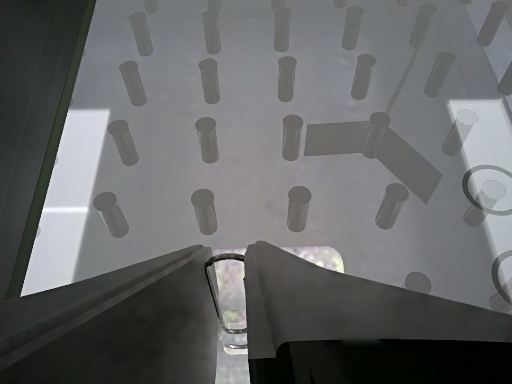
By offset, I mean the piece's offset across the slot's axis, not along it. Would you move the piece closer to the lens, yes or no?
No
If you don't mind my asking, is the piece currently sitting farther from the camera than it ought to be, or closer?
closer
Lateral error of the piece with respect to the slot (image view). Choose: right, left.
Left
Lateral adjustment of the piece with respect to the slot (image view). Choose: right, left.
Right
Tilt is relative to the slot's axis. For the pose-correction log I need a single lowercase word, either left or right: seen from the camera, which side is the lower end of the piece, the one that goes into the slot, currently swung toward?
right
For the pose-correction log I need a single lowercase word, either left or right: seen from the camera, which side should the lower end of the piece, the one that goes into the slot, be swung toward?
left
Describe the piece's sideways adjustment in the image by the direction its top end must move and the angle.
Right, 1.8°
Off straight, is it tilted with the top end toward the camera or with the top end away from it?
Top away
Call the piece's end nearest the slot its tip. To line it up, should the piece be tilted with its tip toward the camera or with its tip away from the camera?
Tilt it 3.8° with its tip away from the camera.
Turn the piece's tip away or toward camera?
away
